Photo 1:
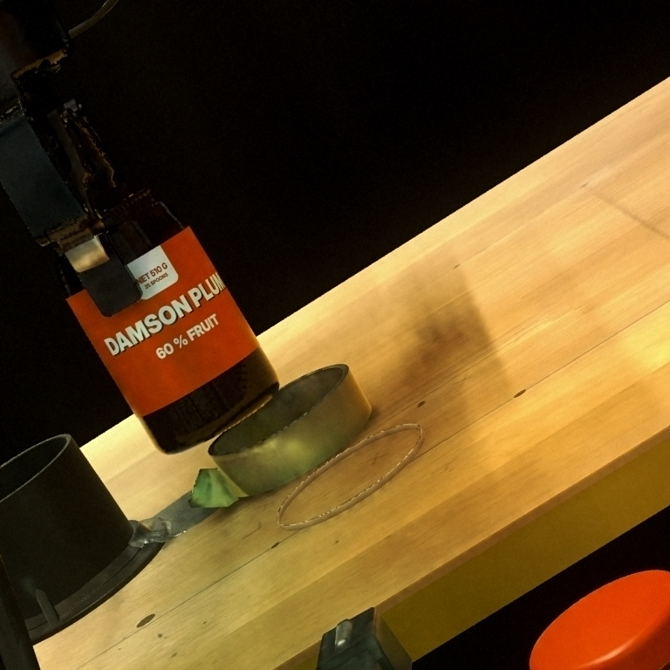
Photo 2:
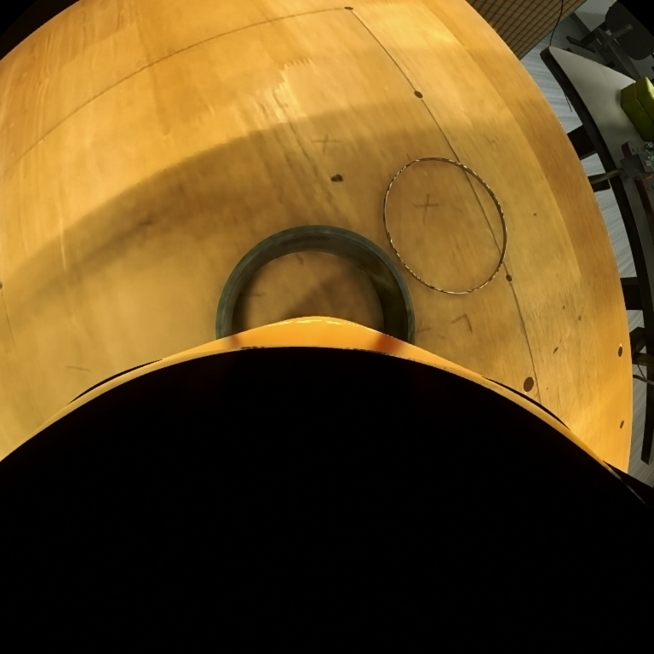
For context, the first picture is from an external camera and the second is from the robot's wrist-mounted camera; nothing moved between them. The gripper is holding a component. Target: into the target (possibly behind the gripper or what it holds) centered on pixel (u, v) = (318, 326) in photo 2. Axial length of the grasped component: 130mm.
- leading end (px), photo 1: [224, 423]
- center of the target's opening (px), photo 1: [279, 410]
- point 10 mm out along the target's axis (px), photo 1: [268, 394]
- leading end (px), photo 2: [317, 409]
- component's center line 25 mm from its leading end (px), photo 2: [316, 434]
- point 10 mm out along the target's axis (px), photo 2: [321, 327]
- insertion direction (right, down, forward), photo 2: [-0.12, -0.05, 0.99]
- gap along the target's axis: 6 mm
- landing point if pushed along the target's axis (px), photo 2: [315, 404]
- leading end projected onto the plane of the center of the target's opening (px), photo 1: [231, 433]

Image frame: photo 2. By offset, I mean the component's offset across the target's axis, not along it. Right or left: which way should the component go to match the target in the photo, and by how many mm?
Right, 1 mm

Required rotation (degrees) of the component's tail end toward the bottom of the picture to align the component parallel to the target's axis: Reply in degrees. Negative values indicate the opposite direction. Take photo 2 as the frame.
0

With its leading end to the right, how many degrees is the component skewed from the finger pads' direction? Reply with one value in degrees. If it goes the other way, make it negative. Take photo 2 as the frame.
-1

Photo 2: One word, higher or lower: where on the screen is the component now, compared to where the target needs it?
lower

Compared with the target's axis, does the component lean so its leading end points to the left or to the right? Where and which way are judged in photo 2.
right

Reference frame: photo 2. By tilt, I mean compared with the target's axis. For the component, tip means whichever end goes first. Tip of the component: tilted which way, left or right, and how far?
6° to the right
